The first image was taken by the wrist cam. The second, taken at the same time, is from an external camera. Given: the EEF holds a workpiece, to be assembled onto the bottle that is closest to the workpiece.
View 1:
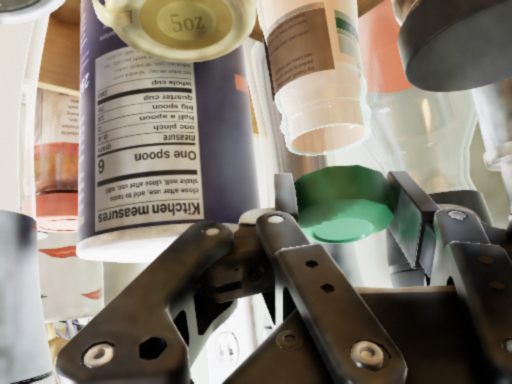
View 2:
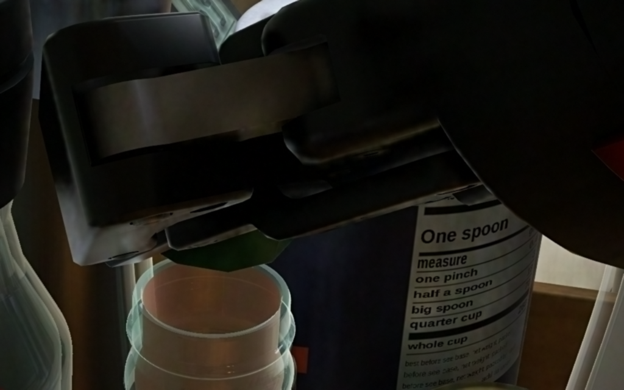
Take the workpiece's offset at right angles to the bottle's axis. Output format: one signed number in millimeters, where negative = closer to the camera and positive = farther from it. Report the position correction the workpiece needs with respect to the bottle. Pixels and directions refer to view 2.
-2.1

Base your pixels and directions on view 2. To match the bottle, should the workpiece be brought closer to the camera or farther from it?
Closer

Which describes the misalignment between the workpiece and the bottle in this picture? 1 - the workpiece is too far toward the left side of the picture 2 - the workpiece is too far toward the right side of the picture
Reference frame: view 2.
1

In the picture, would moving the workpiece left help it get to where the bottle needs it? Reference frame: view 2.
No

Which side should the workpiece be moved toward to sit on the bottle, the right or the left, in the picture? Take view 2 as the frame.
right

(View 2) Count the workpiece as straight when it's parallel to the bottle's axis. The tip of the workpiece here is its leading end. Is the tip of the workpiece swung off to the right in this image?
No.

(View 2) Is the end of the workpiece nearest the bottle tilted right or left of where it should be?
left

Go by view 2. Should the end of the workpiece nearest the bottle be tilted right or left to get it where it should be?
right

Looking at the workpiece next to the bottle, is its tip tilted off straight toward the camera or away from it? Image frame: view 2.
Its tip is tilted off away from the camera.

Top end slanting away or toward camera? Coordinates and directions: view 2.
toward

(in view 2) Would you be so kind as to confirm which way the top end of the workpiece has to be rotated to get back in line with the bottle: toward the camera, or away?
Away
